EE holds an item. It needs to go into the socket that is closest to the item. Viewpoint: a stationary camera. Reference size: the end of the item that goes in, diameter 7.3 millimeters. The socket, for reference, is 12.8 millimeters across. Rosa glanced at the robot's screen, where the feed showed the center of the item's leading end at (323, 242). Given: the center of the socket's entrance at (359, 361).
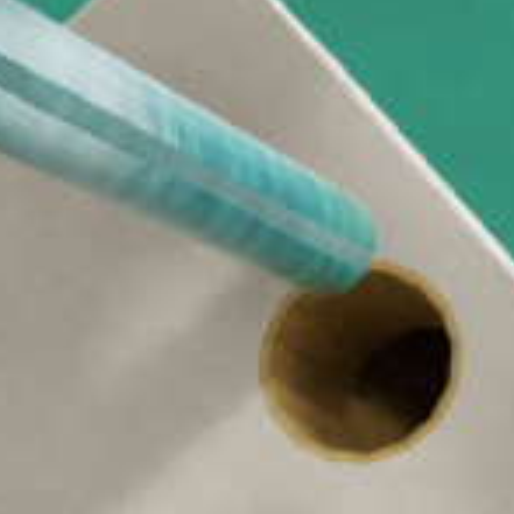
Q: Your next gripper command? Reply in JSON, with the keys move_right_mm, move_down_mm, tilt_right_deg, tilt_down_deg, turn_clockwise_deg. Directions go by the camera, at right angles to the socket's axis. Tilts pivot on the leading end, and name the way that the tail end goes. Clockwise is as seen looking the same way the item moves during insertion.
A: {"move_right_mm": 1.4, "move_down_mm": 7.6, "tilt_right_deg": 2, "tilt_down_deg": -4, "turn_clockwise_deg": 0}
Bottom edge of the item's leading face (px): (325, 296)
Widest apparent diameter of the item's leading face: 109 px
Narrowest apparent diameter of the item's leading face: 101 px
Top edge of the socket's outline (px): (358, 268)
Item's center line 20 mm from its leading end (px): (228, 192)
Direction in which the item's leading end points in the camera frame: [0.35, 0.15, 0.93]
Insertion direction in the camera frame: [0.32, 0.22, 0.92]
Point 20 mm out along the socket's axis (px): (276, 300)
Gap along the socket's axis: 3.8 mm
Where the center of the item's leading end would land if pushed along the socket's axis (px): (338, 254)
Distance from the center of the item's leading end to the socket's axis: 7.7 mm
